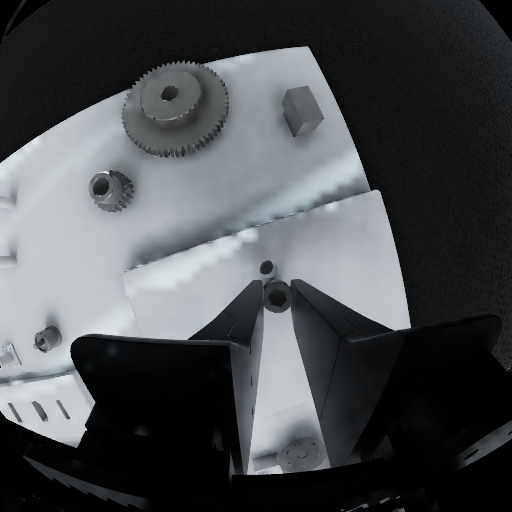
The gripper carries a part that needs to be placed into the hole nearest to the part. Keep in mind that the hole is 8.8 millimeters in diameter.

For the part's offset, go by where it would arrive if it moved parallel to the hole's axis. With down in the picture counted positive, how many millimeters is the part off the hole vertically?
9.3 mm

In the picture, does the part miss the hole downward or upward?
It misses downward in the picture.

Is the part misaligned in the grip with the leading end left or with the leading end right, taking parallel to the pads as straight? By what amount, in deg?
0.6° right

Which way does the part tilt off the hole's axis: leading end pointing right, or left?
Right

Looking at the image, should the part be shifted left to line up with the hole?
Yes

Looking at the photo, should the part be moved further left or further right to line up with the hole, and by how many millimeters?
Further left, 2.0 mm

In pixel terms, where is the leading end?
(272, 287)

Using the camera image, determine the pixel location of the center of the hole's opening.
(268, 269)

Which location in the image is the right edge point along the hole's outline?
(277, 268)

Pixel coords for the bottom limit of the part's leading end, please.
(272, 295)

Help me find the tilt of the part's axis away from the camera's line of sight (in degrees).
9.1

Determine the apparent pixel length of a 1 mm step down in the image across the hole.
2.0

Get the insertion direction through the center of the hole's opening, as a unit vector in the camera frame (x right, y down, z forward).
[-0.10, -0.05, 0.99]

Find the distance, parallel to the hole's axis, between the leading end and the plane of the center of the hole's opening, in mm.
Hard to tell when looking along the axis: about 0 to 8 mm. A side view would settle it.

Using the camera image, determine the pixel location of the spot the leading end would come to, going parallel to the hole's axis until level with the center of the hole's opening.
(272, 287)
